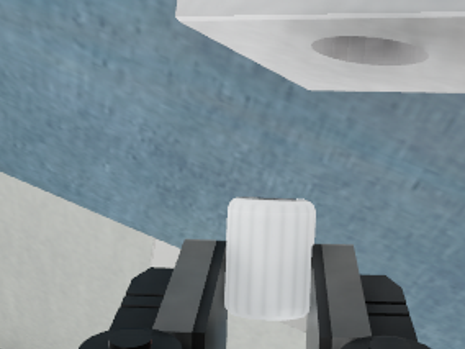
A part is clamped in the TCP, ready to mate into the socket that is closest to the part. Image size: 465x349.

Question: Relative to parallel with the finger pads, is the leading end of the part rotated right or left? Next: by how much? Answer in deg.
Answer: 0 deg

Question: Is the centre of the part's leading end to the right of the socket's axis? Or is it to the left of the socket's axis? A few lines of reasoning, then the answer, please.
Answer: Leading end at [272, 198], socket at [369, 51]
Gap along the axis ≈ 24.3 mm
Pushed straight in, it lands at [288, 47]
Its miss has a component of 80.9 px left
Scale that way ≈ 6.33 px/mm
Offset = 80.9 / 6.33 = 12.8 mm
=> Left

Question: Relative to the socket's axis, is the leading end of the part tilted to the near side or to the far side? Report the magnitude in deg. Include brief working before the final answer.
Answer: If it were straight, the part would be seen about 86° from end-on
It's seen about 92° from end-on
Its back end leans 92 - 86 = 6° to the far side, so its leading end points to the near side
=> Near side, 6 deg

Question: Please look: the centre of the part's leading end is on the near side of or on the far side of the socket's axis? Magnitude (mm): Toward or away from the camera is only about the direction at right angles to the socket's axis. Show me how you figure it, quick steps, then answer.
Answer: Leading end at [272, 198], socket at [369, 51]
Gap along the axis ≈ 24.3 mm
Pushed straight in, it lands at [288, 47]
Its miss has a component of 4.2 px to the far side
Scale that way ≈ 1.47 px/mm
Offset = 4.2 / 1.47 = 2.9 mm
=> Far side, 2.9 mm

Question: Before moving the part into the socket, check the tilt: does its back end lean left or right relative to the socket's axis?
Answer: Right

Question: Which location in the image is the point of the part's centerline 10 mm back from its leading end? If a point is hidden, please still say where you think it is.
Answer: [269, 262]

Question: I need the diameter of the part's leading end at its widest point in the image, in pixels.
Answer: 87 px

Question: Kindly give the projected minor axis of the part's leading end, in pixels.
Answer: 2 px

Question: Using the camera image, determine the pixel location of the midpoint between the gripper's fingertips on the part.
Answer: [266, 316]

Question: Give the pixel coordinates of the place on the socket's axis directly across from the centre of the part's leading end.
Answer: [354, 205]
